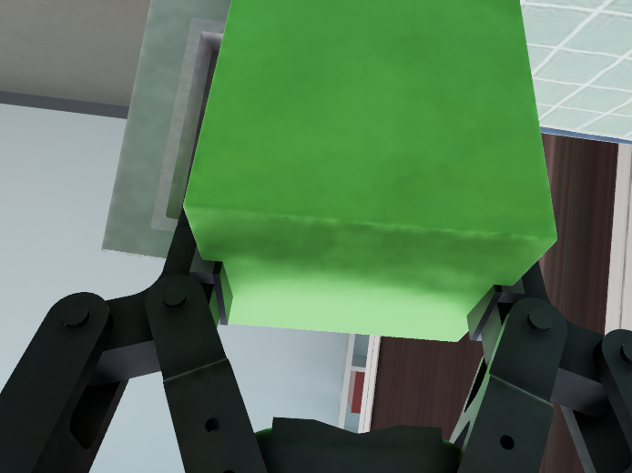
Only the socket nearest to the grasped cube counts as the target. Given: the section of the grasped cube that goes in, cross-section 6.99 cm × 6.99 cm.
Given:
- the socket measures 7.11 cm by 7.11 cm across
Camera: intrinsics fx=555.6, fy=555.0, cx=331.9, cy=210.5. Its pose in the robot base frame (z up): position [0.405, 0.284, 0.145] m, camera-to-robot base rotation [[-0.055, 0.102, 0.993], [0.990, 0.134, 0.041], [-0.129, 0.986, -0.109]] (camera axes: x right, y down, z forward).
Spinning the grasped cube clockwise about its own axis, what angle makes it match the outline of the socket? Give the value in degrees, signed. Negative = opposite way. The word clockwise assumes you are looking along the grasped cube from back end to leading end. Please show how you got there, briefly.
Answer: Across its leading end, its midline runs from (241, 219) to (454, 239)
Matched to the socket, that would run from (242, 212) to (454, 245)
So it's rolled about 4° counterclockwise
Answer: 4
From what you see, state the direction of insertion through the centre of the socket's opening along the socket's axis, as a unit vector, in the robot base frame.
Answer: [1.00, 0.07, 0.00]
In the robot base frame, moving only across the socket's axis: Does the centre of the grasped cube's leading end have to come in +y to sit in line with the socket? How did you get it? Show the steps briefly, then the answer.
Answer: Move right ≈ -25.0 mm, along [-0.06, 0.99, -0.13]
Move down in the image ≈ -35.4 mm, along [-0.01, 0.13, 0.99]
y: -25.0 × 0.99 + -35.4 × 0.13 = -29.4 mm
Answer: no
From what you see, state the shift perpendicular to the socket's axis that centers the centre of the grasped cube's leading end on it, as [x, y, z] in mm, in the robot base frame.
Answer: [1.9, -29.3, -31.9]
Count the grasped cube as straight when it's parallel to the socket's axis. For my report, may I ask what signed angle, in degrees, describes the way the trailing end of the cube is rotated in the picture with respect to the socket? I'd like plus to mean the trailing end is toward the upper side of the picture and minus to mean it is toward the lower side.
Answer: +22°
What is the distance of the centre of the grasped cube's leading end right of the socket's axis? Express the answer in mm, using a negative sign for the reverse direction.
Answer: 25.0
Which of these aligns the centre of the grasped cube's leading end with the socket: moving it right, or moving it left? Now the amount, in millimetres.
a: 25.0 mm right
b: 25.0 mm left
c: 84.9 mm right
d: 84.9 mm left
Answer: b
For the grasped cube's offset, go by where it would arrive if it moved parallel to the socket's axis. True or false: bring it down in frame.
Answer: False
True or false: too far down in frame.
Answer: True
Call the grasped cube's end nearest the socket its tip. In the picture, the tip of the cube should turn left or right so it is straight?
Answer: right
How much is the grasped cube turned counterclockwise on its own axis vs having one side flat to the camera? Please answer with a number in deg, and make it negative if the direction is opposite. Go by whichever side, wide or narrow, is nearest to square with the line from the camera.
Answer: 7
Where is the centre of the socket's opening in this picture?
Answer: (278, 136)
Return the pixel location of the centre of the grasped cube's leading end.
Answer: (348, 229)
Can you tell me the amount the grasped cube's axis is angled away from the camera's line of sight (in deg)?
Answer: 27 deg
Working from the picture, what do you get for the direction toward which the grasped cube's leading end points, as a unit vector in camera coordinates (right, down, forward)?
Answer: [-0.06, 0.47, 0.88]
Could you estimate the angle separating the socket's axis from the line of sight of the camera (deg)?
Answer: 15 deg
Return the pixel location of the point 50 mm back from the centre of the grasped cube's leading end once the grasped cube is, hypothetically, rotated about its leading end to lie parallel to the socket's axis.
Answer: (352, 212)
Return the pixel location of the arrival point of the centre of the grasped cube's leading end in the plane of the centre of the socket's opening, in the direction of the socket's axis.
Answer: (347, 233)
